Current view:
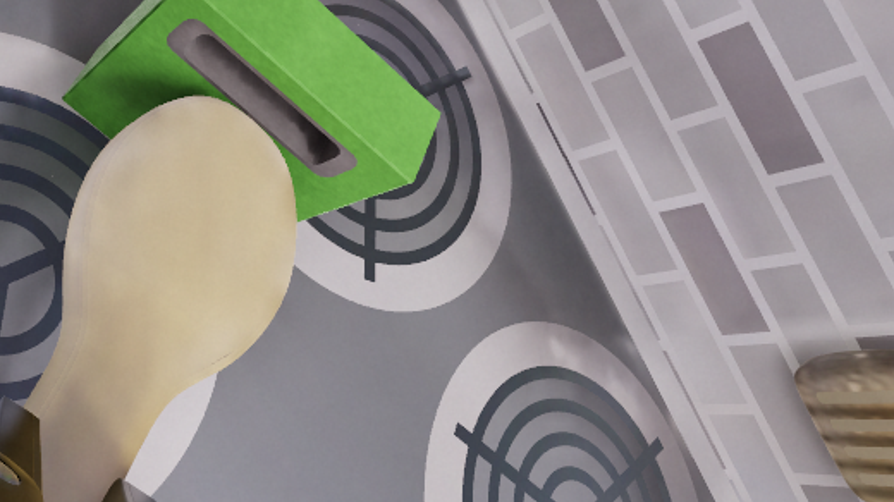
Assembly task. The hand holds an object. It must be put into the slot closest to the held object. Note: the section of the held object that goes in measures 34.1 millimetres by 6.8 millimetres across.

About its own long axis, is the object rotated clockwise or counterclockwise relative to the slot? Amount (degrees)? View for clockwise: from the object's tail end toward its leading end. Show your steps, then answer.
Across its leading end, its midline runs from (217, 96) to (276, 147)
Matched to the slot, that would run from (217, 96) to (276, 146)
So it's rolled about 1° clockwise
So: 1° clockwise
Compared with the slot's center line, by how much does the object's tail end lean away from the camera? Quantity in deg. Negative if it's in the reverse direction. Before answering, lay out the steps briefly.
If it were straight, the object would be seen about 51° from end-on
It's seen about 52° from end-on
Its tail end leans 52 - 51 = 1° away from the camera, so its leading end points towards the camera
So: 1
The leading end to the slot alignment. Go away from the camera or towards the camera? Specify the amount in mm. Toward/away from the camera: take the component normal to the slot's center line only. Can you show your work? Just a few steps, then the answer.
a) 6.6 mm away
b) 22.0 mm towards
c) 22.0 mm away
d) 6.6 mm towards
Leading end at (247, 122), slot at (261, 102)
Gap along the axis ≈ 0.6 mm
Pushed straight in, it lands at (248, 120)
Its miss has a component of 22.2 px away from the camera
Scale that way ≈ 3.37 px/mm
Offset = 22.2 / 3.37 = 6.6 mm
So: d
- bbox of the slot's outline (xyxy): [178, 29, 345, 167]
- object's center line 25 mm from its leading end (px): (194, 217)
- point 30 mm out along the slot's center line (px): (196, 219)
